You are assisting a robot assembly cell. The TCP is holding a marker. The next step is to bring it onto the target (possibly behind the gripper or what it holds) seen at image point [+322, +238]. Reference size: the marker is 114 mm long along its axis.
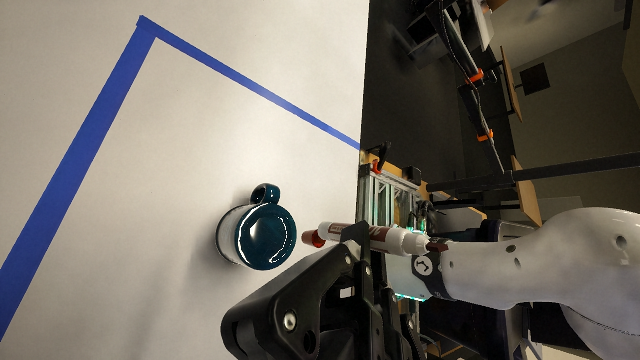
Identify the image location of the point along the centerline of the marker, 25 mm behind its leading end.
(340, 232)
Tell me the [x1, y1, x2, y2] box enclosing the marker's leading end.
[317, 220, 332, 239]
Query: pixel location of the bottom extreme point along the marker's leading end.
(324, 239)
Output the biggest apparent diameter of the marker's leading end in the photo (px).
19
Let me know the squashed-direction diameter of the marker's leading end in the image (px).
15
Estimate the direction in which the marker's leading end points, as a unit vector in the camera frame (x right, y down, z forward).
[-0.54, 0.12, 0.83]
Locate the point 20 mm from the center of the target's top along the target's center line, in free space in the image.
(336, 239)
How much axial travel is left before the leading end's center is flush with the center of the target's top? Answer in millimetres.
3.1 mm
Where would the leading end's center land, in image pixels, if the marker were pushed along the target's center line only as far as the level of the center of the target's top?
(323, 230)
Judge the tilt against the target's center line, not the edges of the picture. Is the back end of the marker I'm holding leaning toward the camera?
Yes.
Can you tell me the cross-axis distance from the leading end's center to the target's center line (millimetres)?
8.3
